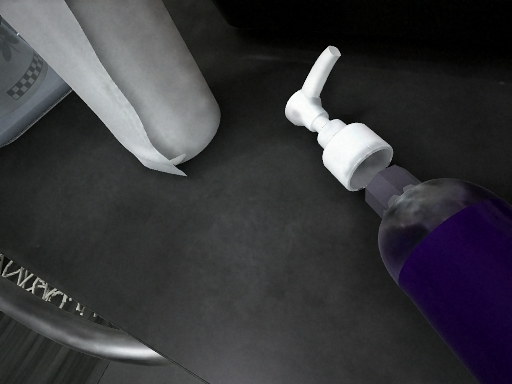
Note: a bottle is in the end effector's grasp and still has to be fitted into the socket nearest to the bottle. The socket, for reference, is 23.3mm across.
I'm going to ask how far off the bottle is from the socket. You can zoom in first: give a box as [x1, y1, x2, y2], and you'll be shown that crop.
[272, 90, 512, 330]
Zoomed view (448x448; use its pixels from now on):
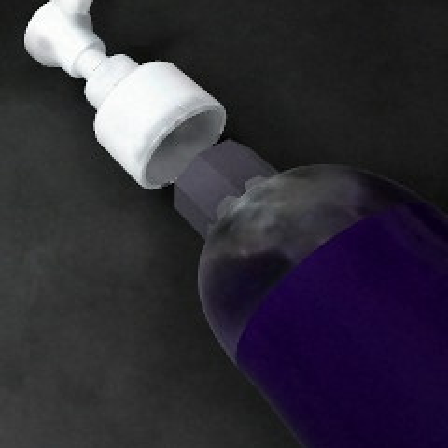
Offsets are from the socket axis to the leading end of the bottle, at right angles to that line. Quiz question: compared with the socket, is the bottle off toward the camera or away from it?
Away from it
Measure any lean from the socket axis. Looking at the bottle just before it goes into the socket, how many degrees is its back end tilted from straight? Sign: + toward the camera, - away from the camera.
+13°
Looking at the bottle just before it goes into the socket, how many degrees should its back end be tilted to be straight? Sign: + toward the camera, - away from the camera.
-13°
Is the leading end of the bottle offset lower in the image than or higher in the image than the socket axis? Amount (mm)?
lower, 0.5 mm
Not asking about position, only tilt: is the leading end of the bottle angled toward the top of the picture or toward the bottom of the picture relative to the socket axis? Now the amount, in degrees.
0 degrees
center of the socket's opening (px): (183,148)
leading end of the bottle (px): (211,177)
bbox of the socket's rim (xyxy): [144, 110, 221, 184]
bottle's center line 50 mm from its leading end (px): (381,336)
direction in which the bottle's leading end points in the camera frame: [-0.36, -0.60, 0.71]
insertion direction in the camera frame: [-0.50, -0.67, 0.55]
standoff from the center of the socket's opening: 9.6 mm
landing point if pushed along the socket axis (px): (184,152)
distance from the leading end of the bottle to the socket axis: 1.8 mm
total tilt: 13 degrees
